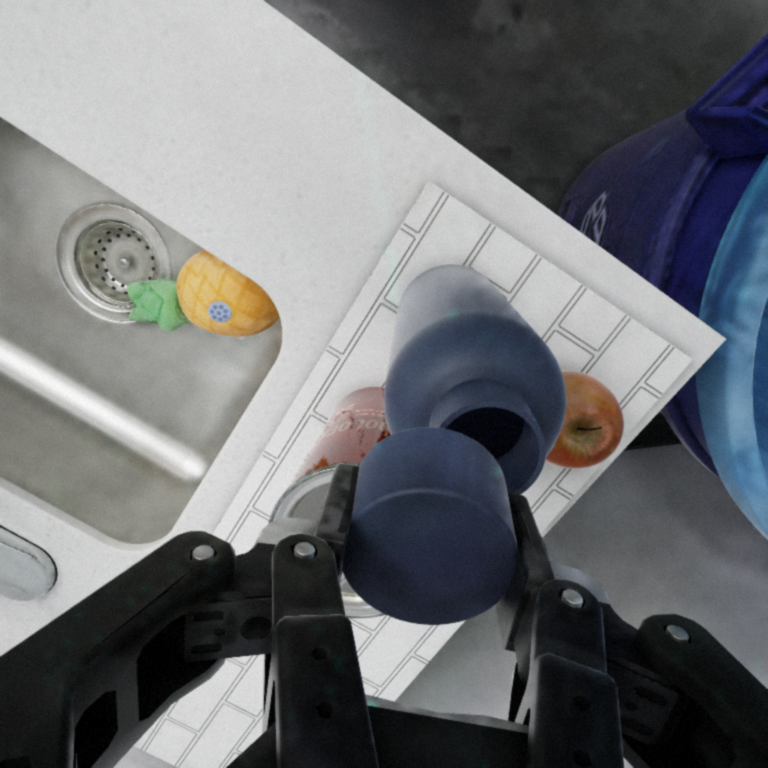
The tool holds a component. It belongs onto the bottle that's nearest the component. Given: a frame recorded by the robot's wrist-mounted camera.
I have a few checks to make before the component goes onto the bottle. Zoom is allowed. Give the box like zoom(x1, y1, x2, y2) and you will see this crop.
zoom(240, 280, 650, 690)
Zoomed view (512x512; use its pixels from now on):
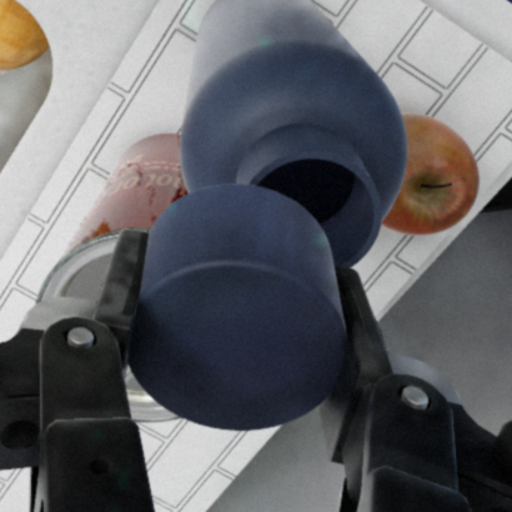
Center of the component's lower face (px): [236, 263]
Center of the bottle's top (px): [309, 217]
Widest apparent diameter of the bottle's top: 144 px
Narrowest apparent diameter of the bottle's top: 128 px
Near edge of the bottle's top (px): [300, 151]
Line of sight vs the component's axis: 37°
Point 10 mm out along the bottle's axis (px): [314, 236]
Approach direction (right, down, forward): [0.06, -0.32, 0.94]
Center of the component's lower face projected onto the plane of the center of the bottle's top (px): [234, 218]
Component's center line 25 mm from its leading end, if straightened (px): [239, 330]
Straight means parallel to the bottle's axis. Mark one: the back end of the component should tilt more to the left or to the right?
right
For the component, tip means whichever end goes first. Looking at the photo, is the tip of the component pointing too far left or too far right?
It's pointing too far right.
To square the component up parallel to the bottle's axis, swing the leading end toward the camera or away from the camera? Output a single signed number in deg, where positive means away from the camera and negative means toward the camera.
6
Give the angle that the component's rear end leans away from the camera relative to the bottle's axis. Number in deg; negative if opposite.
6
